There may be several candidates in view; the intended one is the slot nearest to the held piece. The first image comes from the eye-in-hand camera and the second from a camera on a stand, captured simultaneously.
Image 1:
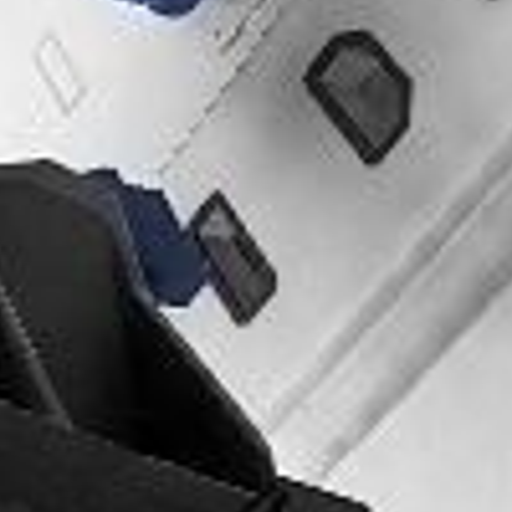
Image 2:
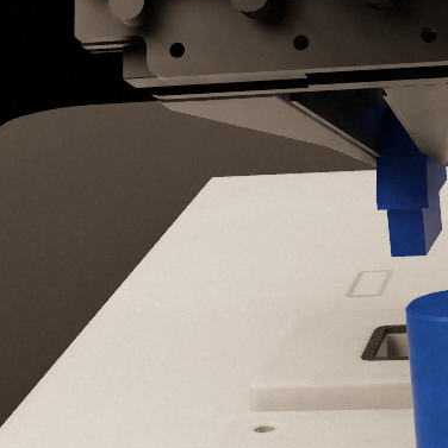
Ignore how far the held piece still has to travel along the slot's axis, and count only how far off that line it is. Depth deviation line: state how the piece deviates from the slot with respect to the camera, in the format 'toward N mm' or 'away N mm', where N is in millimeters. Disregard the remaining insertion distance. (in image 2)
toward 8.3 mm

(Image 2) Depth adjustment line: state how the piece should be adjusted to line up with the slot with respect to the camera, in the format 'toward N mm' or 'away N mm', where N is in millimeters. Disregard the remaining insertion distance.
away 8.3 mm

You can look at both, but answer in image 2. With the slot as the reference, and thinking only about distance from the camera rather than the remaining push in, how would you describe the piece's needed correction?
Further from the camera

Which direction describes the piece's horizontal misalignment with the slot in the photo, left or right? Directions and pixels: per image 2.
Right
